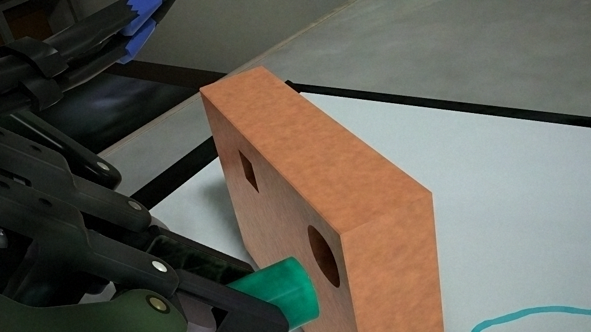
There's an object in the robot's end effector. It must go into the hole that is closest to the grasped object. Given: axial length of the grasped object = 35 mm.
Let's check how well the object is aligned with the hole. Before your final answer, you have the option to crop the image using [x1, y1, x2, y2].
[250, 152, 430, 332]
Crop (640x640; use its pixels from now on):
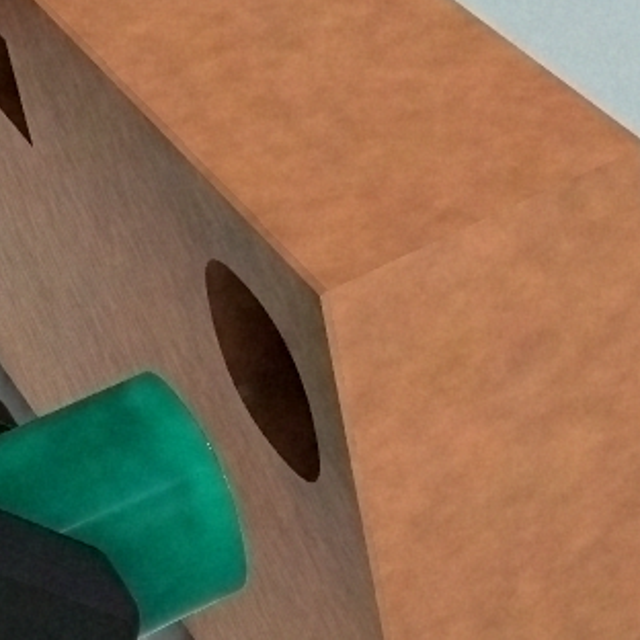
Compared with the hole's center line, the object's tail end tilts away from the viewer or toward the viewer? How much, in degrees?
Toward, 1 deg
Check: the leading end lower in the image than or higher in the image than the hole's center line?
Lower
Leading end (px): (196, 478)
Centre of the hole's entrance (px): (261, 370)
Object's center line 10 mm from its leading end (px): (87, 527)
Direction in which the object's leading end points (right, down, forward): [0.89, -0.35, 0.29]
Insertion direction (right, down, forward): [0.89, -0.37, 0.28]
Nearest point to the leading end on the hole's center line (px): (169, 413)
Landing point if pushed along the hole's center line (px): (287, 434)
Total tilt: 1 deg
